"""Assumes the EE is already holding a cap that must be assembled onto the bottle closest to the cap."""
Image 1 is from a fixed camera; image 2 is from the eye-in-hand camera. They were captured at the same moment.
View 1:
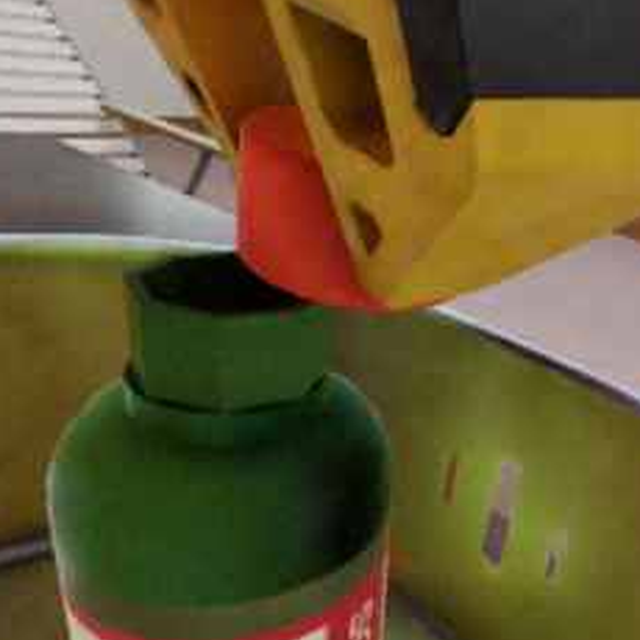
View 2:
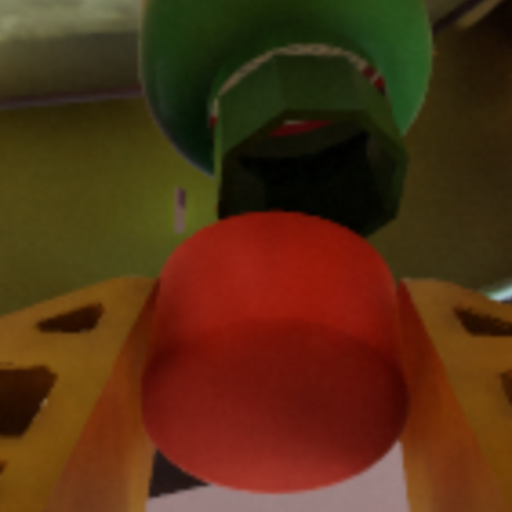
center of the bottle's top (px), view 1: [232, 280]
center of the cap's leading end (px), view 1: [357, 259]
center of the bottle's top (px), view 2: [312, 188]
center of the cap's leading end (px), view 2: [275, 298]
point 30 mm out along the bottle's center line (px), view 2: [368, 445]
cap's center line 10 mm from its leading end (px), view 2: [274, 376]
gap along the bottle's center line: 2.6 mm
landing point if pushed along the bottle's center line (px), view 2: [273, 280]
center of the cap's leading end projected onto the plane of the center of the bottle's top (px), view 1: [356, 279]

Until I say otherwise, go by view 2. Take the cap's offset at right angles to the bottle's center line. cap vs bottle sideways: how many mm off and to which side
6.1 mm, left

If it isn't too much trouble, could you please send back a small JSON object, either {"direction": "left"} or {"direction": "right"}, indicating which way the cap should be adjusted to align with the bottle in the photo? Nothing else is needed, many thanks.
{"direction": "right"}

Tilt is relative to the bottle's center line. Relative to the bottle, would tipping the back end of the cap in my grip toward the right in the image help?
Yes

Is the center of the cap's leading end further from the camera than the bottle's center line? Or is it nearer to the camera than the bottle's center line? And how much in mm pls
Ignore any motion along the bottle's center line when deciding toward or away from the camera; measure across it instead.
further, 12.8 mm

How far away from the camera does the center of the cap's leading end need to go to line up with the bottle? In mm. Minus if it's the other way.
-12.8
